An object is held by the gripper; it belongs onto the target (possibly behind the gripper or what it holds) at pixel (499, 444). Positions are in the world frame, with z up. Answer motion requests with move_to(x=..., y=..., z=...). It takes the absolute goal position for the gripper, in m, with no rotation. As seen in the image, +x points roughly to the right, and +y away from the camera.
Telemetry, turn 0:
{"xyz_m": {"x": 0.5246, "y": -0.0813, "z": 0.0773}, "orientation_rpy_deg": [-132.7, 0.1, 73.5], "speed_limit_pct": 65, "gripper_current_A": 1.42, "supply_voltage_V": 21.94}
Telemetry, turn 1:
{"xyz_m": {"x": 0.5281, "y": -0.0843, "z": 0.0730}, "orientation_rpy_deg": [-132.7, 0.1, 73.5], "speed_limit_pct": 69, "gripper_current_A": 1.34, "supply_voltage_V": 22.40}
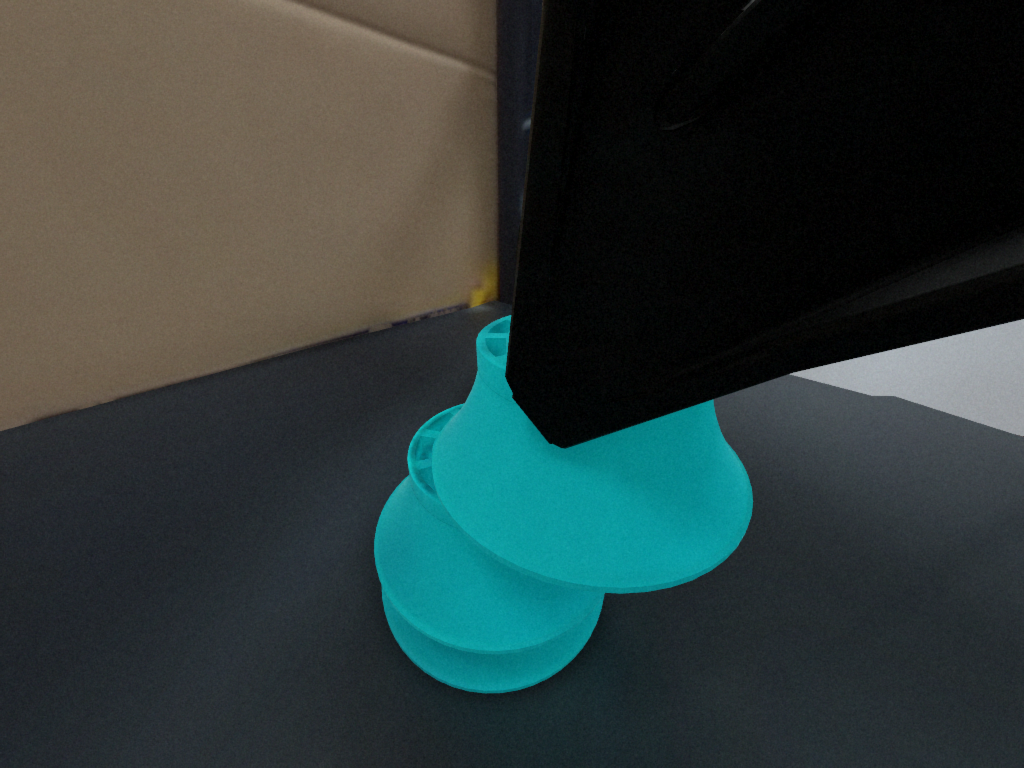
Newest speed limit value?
69%

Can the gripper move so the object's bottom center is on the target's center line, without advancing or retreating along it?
move_to(x=0.5103, y=-0.0795, z=0.0730)

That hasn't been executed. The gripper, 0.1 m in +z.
move_to(x=0.5281, y=-0.0843, z=0.1730)
